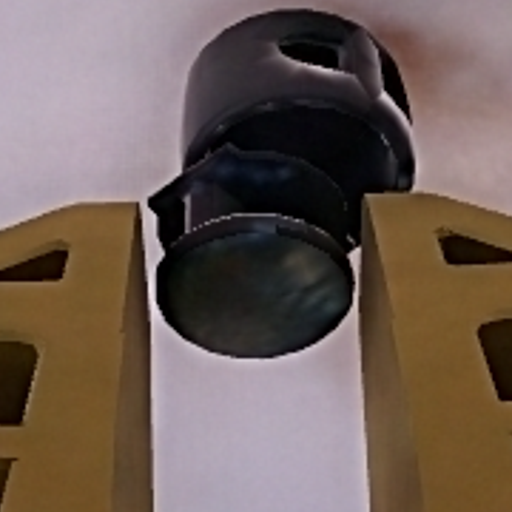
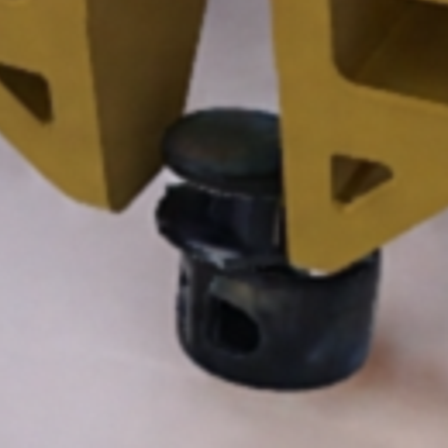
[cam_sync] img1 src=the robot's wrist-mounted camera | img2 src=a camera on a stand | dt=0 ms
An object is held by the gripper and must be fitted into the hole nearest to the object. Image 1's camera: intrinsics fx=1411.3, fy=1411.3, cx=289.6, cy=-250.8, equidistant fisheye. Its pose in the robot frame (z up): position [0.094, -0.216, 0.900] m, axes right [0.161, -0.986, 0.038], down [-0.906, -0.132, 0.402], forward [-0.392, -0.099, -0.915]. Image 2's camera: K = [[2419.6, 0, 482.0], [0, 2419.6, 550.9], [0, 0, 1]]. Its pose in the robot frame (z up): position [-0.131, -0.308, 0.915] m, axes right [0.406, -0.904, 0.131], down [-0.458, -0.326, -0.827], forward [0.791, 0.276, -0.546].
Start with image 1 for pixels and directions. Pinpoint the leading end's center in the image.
(252, 219)
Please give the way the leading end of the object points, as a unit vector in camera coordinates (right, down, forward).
[-0.05, -0.42, 0.90]
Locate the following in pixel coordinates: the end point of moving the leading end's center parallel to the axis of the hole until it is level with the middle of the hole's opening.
(252, 209)
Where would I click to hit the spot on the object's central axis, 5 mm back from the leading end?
(254, 270)
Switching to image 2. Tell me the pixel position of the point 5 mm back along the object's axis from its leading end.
(241, 172)
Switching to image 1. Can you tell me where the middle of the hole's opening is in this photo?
(299, 183)
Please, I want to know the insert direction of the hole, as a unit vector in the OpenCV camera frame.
[-0.04, -0.40, 0.91]
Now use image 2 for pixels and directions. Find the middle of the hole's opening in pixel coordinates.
(283, 236)
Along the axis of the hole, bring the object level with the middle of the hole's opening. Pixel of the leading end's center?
(235, 238)
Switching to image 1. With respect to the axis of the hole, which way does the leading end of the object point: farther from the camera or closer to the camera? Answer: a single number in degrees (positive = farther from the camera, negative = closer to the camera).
-1
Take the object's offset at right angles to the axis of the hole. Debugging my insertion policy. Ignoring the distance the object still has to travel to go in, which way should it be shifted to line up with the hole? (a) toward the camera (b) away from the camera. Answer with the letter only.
a
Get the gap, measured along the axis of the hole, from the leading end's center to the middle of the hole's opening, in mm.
1
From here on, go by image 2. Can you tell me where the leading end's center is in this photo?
(236, 228)
